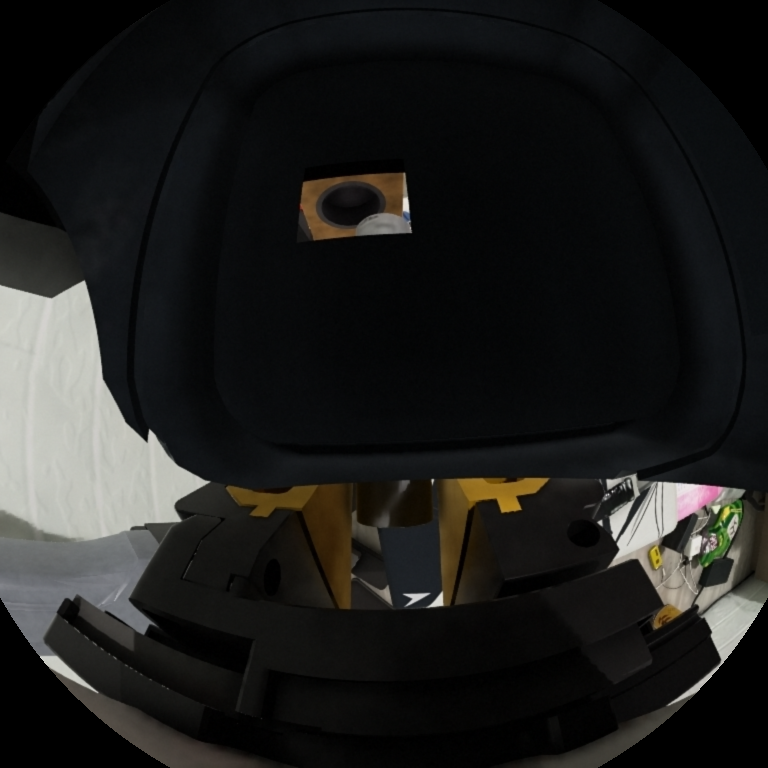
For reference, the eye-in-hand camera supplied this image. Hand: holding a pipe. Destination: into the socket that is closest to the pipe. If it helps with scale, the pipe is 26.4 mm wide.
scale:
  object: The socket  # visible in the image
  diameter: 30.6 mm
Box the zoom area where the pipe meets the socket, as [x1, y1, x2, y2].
[310, 160, 490, 340]
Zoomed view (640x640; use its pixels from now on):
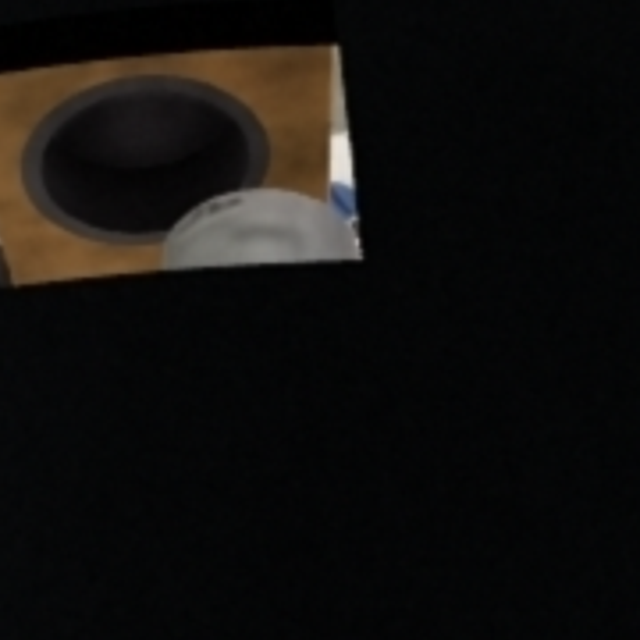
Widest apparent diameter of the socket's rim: 210 px
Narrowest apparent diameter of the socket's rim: 142 px
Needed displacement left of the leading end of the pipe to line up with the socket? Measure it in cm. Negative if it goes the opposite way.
+1.44
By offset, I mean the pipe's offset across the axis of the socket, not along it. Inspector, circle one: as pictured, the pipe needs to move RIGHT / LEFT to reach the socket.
Left
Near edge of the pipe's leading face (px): (257, 187)
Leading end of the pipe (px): (261, 258)
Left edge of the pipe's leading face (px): (163, 264)
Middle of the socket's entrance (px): (145, 166)
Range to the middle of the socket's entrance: 16.7 cm
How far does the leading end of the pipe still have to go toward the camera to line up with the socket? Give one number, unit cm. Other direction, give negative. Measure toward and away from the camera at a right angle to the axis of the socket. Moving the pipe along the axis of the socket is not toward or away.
-0.07
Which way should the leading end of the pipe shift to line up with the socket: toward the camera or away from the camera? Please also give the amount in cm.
Away, 0.07 cm
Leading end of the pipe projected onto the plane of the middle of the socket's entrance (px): (243, 151)
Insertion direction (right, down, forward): [-0.12, -0.97, 0.20]
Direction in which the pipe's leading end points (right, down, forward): [-0.03, -0.96, 0.28]
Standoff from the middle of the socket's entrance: 2.18 cm
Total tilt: 7 deg
